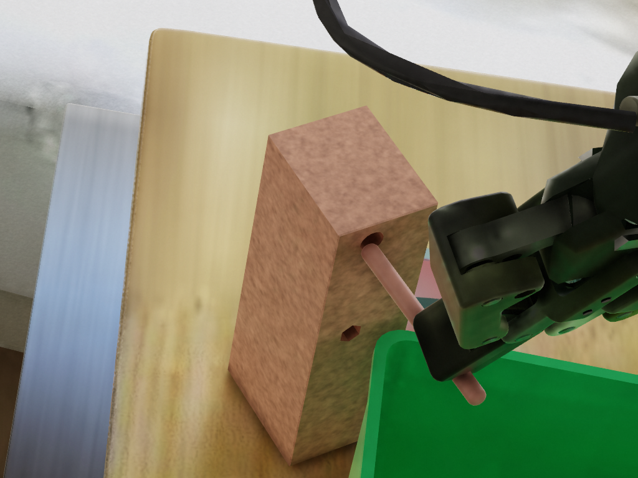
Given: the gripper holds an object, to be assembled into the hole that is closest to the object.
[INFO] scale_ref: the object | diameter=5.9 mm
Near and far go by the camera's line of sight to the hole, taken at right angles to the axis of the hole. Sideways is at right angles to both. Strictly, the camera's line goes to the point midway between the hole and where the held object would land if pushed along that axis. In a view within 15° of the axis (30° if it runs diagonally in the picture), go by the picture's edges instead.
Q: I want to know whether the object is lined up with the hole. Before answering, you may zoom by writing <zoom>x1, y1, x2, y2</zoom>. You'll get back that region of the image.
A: <zoom>330, 230, 440, 340</zoom>
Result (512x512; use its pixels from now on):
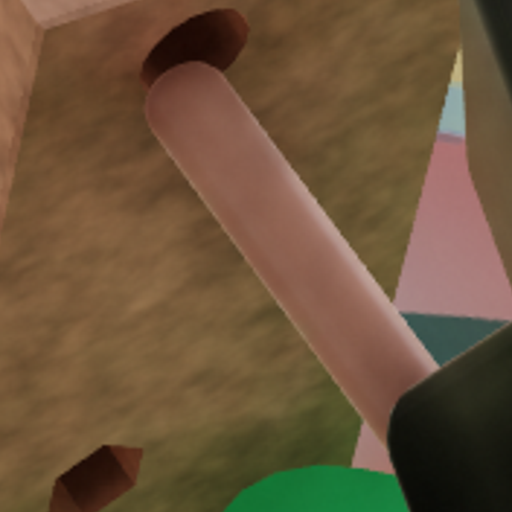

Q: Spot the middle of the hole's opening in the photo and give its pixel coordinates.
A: [194, 53]

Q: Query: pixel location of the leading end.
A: [172, 82]

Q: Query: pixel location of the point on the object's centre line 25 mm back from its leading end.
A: [367, 347]

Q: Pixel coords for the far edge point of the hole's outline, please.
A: [213, 80]

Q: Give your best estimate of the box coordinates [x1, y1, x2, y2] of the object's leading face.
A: [134, 50, 209, 113]

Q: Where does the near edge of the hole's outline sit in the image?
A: [175, 26]

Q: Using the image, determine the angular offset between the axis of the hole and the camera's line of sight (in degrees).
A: 59°

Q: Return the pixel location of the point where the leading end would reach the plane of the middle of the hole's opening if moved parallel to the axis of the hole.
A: [161, 66]

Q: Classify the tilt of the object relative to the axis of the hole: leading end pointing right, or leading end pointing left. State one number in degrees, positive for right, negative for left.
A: -1

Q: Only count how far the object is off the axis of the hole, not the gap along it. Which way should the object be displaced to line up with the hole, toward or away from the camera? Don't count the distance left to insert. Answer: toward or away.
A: away

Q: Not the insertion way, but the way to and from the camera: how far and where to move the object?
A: 1 mm farther from the camera
